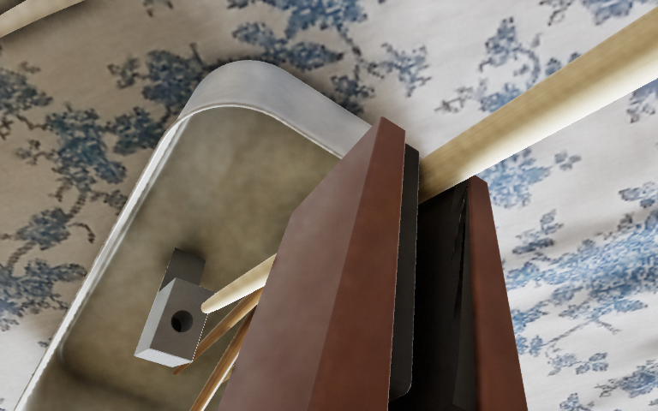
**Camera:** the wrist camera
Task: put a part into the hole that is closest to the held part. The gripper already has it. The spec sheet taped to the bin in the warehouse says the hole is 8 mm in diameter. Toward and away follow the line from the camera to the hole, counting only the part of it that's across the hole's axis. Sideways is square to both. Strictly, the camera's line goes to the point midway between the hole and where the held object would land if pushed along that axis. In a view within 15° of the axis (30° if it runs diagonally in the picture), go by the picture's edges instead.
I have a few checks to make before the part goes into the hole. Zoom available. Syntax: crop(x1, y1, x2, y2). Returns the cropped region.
crop(160, 260, 260, 360)
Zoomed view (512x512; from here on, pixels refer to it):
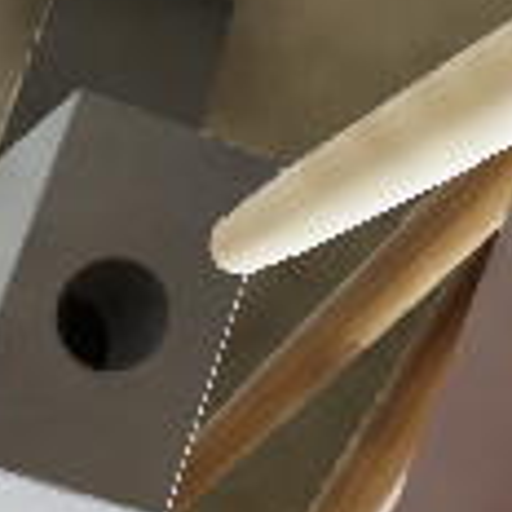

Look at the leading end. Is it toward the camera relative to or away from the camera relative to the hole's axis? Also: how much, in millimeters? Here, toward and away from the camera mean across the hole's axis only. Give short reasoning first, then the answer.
Leading end at [235, 246], hole at [113, 314]
Gap along the axis ≈ 20.7 mm
Pushed straight in, it lands at [152, 292]
Its miss has a component of 45.2 px away from the camera
Scale that way ≈ 14.3 px/mm
Offset = 45.2 / 14.3 = 3.2 mm
So: away, 3.2 mm

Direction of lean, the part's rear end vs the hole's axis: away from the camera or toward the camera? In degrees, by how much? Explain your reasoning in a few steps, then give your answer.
Leading end at [235, 246]
30 mm back along its center line: [380, 161]
If it were straight, that would be at [390, 161]
The difference has a component of 8.0 px toward the camera
At about 17.13 px/mm, that's 8.0 / 17.13 = 0.5 mm
Its rear end leans asin(0.5 / 30) = 1° that way, so its leading end points away from the camera
So: toward, 1 deg

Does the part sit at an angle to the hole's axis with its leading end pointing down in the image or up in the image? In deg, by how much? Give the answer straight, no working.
down, 1 deg

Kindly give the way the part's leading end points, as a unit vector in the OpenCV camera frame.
[-0.47, 0.33, 0.82]

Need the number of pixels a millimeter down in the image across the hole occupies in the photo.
14.1

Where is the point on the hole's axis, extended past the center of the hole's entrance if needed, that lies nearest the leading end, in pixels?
[193, 270]

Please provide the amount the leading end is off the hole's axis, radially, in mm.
3.2 mm
